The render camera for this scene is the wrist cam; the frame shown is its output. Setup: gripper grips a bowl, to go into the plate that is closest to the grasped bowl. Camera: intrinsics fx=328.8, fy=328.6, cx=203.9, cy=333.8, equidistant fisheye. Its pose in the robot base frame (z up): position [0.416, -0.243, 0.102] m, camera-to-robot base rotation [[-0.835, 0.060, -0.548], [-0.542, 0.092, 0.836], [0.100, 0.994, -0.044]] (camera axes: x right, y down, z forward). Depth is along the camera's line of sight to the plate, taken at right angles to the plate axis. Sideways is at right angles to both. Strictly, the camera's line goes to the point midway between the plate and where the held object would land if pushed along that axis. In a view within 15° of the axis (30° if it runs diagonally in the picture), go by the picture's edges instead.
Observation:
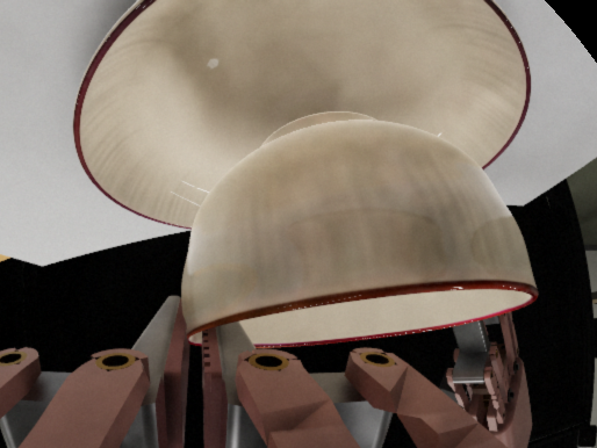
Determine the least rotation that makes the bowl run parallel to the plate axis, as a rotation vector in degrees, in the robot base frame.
[-3, -4, 0]
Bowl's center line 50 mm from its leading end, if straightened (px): (353, 286)
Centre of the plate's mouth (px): (318, 154)

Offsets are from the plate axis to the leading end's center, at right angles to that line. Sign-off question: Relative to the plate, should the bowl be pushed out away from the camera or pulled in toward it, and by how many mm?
Out away from the camera, 4 mm

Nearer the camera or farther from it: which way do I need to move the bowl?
Farther from it.
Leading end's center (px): (326, 159)

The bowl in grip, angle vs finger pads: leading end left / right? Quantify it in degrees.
Left, 4.1°

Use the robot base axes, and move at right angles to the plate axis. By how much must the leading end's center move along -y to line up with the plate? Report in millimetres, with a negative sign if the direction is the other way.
-4
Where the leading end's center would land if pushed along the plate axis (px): (323, 148)

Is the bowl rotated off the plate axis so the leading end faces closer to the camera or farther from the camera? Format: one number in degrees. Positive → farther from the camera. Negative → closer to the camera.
5.0

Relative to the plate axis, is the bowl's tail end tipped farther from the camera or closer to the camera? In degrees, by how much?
Closer, 5.0°
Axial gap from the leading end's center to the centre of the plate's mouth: 5 mm

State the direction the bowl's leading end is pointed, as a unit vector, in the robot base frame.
[-0.07, 0.05, -1.00]

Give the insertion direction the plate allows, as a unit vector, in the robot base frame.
[0.00, 0.00, -1.00]
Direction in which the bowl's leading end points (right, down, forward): [-0.07, -0.99, 0.13]
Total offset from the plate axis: 5 mm
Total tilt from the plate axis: 5.0°
